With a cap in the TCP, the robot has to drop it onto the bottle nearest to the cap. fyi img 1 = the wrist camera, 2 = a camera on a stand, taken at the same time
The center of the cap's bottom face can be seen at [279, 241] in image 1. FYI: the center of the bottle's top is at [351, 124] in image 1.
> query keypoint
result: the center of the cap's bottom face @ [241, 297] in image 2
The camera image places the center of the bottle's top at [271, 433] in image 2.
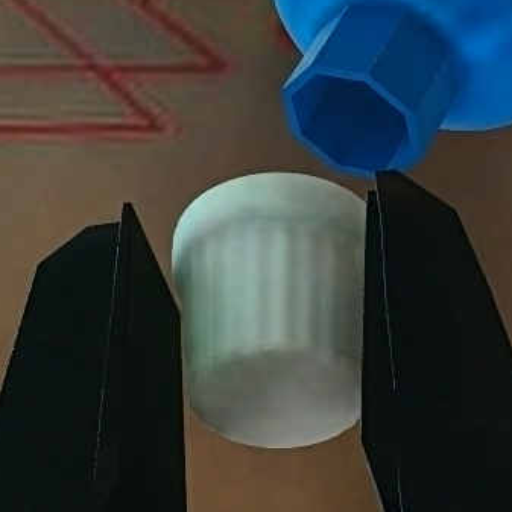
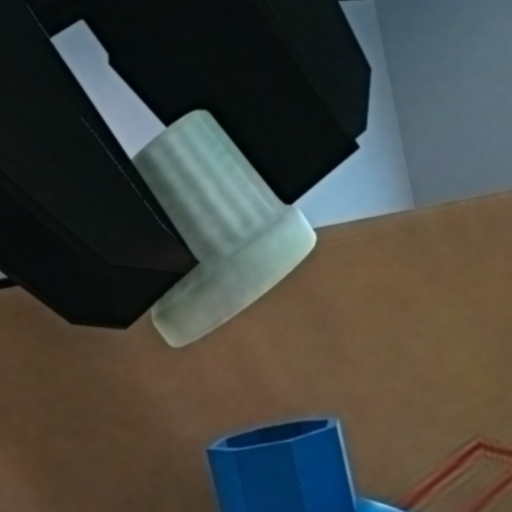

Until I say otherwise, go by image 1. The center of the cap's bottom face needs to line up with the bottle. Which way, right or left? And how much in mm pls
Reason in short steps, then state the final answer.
Leading end at [279, 241], bottle at [351, 124]
Gap along the axis ≈ 21.5 mm
Pushed straight on, it lands at [350, 124]
Its miss has a component of 0.8 px left
Scale that way ≈ 7.6 px/mm
Offset = 0.8 / 7.6 = 0.1 mm
=> Right, 0.1 mm

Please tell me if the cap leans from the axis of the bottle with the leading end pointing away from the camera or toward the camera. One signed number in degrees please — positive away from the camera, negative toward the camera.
13
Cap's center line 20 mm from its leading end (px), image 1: [278, 374]
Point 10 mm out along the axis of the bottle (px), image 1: [319, 177]
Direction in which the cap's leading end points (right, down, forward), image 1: [0.01, -0.75, 0.66]
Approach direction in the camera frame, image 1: [0.44, -0.72, 0.54]
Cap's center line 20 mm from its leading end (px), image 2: [161, 185]
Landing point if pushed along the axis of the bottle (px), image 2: [272, 433]
